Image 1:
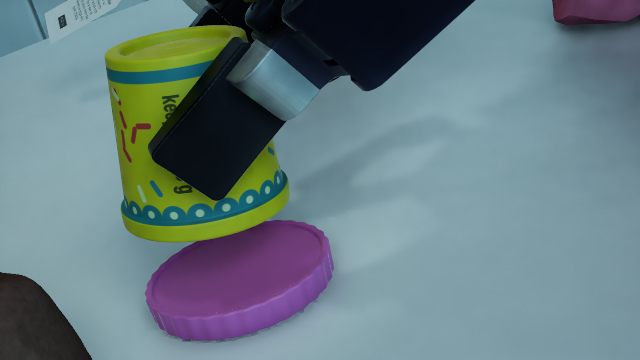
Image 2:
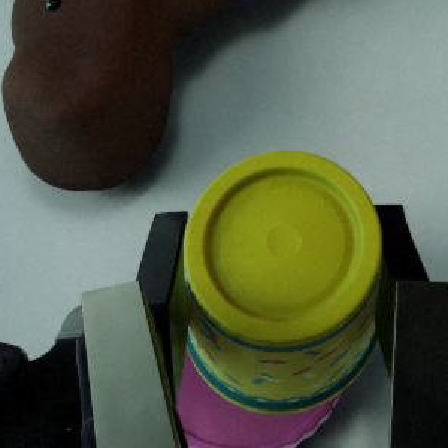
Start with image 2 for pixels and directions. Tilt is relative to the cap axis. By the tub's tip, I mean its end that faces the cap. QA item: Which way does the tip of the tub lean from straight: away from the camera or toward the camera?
The tip leans 7° away from the camera.
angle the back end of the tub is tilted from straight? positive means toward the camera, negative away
+7°
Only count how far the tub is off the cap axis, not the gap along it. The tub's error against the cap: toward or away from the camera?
Away
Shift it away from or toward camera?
Toward
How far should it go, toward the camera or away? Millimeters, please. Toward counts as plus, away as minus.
+1.8 mm
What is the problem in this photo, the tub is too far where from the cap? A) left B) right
B
